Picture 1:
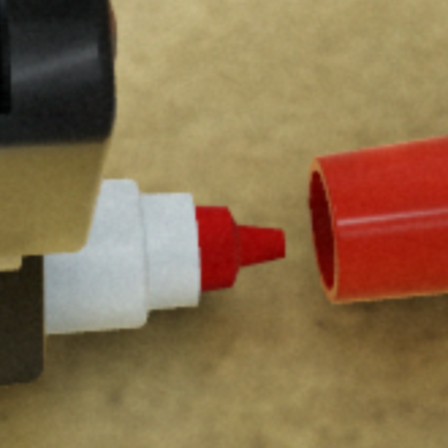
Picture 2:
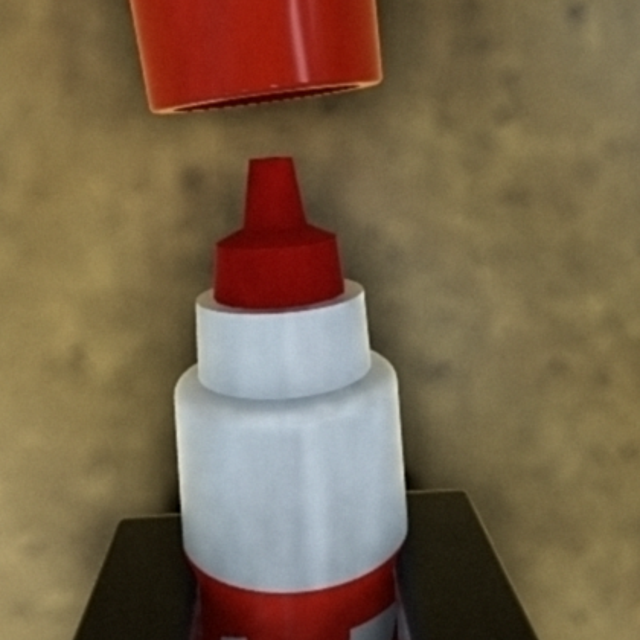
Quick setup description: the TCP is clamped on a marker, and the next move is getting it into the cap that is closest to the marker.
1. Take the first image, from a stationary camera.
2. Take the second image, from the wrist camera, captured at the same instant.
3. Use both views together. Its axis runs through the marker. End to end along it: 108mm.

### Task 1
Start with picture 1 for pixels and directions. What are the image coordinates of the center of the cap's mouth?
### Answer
(322, 230)
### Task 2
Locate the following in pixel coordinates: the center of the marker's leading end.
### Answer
(283, 243)
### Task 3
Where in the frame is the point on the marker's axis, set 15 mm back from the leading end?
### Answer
(147, 252)
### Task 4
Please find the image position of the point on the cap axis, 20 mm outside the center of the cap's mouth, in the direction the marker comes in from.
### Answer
(143, 253)
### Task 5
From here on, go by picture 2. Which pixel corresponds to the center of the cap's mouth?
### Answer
(267, 98)
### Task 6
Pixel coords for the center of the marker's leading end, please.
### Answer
(270, 157)
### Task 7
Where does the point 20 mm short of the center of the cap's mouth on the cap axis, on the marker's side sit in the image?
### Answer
(304, 373)
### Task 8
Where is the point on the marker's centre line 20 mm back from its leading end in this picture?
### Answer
(288, 426)
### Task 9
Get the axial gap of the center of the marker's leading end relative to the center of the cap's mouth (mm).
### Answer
4
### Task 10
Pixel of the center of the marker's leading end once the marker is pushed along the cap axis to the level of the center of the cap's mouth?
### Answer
(262, 100)
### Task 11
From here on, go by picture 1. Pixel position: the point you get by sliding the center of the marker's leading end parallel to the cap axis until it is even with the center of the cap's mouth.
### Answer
(321, 238)
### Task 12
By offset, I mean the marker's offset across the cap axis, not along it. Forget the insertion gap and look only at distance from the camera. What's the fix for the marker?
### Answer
Move it toward the camera.
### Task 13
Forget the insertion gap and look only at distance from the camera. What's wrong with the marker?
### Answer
Too far from the camera.
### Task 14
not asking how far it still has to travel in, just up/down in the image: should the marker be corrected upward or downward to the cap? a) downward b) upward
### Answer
b
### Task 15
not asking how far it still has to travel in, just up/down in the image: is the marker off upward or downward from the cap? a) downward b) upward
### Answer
a
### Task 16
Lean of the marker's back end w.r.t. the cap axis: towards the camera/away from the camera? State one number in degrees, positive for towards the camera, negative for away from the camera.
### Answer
-2
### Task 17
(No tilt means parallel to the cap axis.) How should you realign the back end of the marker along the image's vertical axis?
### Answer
Tilt it down
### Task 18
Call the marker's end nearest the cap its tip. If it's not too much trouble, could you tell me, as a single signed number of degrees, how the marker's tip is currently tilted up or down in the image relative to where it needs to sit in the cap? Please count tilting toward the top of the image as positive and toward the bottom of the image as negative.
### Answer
-4°
